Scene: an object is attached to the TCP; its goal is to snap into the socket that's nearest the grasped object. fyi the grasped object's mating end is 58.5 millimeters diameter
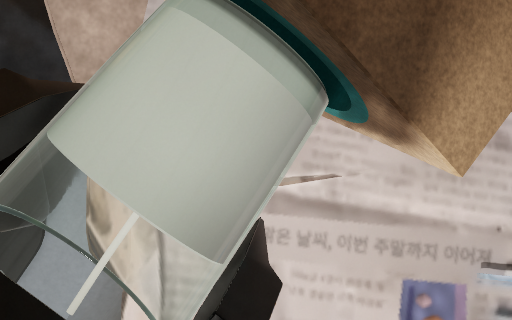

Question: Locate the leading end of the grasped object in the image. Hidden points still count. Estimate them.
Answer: [256, 44]

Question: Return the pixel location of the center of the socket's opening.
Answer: [262, 43]

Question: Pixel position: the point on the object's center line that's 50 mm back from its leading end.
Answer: [148, 183]

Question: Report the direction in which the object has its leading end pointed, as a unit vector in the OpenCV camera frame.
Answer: [0.61, -0.79, 0.06]

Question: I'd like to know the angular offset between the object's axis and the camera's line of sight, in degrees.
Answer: 78 degrees

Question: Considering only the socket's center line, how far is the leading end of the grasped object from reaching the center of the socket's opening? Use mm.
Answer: 1.8 mm

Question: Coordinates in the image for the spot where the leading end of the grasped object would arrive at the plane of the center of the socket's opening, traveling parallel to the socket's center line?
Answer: [260, 39]

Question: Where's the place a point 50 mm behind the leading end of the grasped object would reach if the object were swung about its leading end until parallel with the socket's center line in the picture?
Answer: [148, 183]
